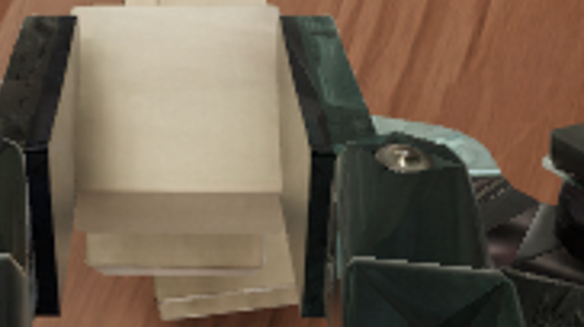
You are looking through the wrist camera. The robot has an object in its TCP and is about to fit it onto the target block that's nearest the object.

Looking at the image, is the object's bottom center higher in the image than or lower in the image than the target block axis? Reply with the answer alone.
higher

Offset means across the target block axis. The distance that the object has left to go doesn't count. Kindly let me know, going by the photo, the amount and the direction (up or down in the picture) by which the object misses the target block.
Up, 1.7 mm

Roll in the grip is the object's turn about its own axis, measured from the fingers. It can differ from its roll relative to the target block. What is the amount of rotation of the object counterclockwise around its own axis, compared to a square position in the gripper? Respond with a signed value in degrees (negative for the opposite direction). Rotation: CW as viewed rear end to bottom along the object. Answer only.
0.8

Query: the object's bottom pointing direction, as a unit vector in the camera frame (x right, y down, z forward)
[0.02, 0.56, 0.83]

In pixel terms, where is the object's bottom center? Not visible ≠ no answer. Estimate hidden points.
(176, 141)

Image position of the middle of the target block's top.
(176, 173)

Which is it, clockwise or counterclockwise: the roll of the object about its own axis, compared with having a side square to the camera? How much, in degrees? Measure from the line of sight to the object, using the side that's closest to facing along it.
counterclockwise, 1.0°

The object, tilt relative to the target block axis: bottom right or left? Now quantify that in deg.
right, 0.1°

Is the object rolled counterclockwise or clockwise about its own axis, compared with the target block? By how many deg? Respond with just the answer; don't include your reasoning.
counterclockwise, 1.0°

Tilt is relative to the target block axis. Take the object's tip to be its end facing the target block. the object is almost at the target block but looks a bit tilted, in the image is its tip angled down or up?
its tip is angled down.

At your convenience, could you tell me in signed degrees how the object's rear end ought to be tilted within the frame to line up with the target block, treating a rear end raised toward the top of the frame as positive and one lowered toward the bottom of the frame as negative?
-18.4°

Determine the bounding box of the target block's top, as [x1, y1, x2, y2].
[84, 81, 267, 269]

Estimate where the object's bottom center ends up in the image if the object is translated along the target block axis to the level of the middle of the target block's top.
(175, 162)

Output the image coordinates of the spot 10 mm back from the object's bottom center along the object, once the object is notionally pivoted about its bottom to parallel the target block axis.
(176, 129)

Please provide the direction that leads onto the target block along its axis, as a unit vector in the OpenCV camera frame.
[0.02, 0.27, 0.96]
